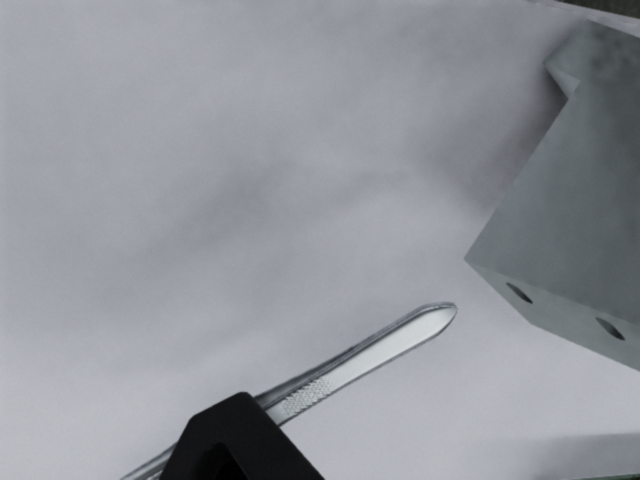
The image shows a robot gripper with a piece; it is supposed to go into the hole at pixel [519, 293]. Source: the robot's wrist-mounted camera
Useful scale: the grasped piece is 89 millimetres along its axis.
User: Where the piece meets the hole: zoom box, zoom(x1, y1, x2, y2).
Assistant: zoom(350, 170, 620, 440)
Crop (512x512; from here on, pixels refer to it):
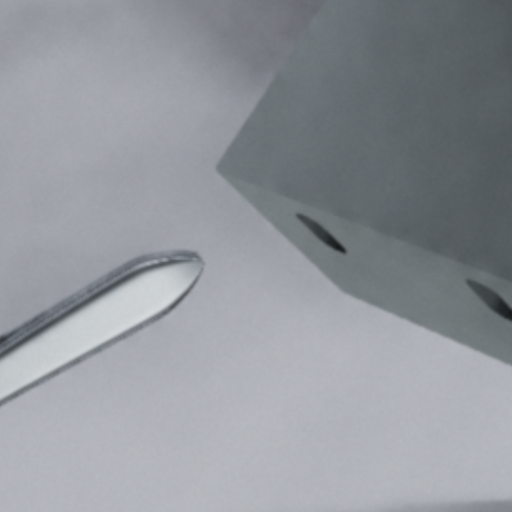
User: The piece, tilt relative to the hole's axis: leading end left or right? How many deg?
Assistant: right, 27 deg
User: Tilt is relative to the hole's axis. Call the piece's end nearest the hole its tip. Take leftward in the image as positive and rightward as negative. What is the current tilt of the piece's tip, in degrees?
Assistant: -27°
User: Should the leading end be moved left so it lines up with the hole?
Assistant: no
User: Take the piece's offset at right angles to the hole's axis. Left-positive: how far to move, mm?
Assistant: -10 mm
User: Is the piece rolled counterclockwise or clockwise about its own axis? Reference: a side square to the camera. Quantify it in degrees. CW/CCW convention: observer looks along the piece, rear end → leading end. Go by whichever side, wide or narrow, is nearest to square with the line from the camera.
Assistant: clockwise, 31 deg
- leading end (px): x=200, y=258
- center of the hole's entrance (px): x=321, y=233
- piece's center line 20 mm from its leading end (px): x=45, y=346
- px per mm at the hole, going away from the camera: 1.9
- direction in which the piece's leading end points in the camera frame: [0.86, -0.50, -0.05]
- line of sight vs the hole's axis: 78 deg
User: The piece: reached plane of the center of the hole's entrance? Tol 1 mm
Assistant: no
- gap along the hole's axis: 10 mm
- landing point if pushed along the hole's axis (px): x=248, y=185
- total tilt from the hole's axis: 27 deg
